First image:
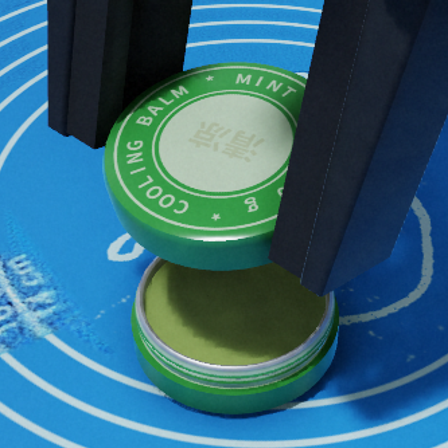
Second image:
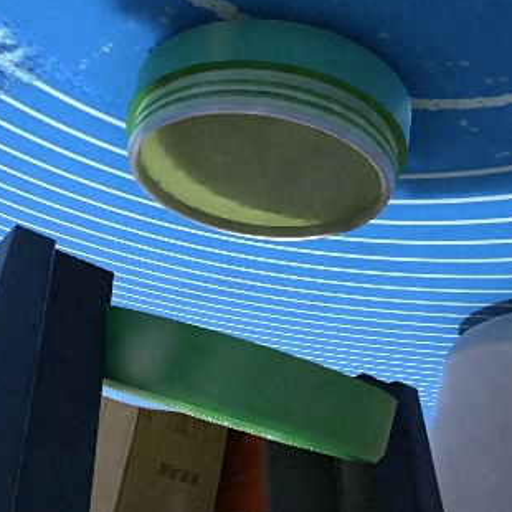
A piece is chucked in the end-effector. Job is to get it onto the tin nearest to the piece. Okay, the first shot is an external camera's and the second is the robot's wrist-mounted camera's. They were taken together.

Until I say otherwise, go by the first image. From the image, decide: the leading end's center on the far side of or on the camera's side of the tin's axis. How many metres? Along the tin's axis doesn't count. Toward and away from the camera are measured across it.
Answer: 0.0052 m to the far side
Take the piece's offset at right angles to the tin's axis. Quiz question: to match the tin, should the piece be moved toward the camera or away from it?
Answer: Toward it
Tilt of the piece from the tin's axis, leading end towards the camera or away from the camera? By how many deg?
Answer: 6.9° away
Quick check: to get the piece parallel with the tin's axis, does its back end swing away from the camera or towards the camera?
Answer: away
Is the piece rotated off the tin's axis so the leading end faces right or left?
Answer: right
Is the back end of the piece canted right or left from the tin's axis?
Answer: left
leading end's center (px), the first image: [233, 174]
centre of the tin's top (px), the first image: [235, 293]
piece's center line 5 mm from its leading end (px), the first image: [229, 156]
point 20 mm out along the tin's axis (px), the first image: [233, 224]
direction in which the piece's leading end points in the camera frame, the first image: [0.00, 0.55, 0.83]
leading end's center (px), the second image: [221, 352]
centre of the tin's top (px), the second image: [254, 187]
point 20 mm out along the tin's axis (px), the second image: [232, 307]
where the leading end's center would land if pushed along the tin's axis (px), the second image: [254, 170]
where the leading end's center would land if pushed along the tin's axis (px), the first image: [236, 275]
